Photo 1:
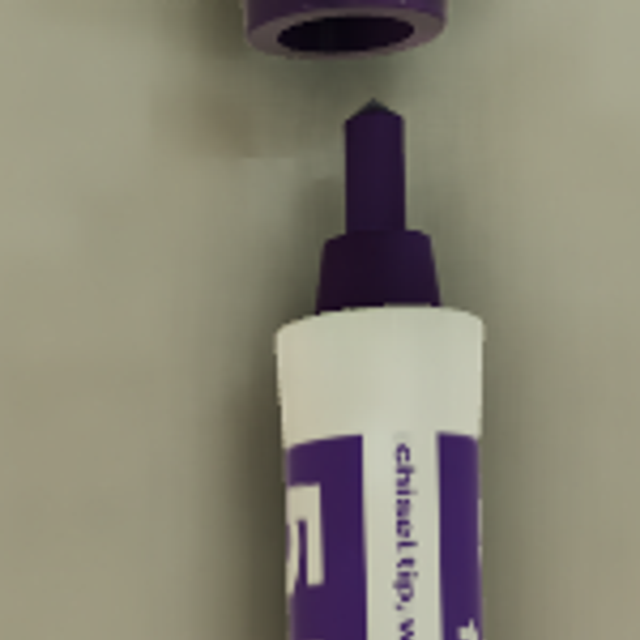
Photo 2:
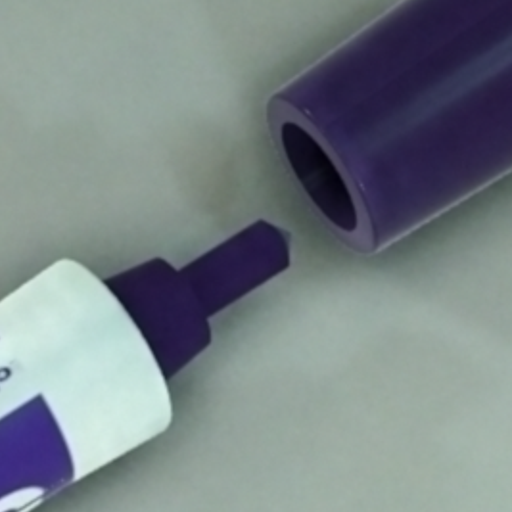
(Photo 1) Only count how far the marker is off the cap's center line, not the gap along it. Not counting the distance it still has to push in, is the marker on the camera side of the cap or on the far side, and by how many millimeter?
On the far side, 1.5 mm.

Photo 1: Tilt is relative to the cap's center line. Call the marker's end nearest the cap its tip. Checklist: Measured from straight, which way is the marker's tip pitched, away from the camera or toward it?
The tip is pitched 4° away from the camera.

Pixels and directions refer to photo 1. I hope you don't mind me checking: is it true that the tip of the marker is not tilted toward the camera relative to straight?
Yes

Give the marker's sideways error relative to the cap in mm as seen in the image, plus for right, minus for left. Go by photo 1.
+2.3 mm

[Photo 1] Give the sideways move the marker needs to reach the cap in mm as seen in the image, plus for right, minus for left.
-2.3 mm

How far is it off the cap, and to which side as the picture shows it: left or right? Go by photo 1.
2.3 mm to the right
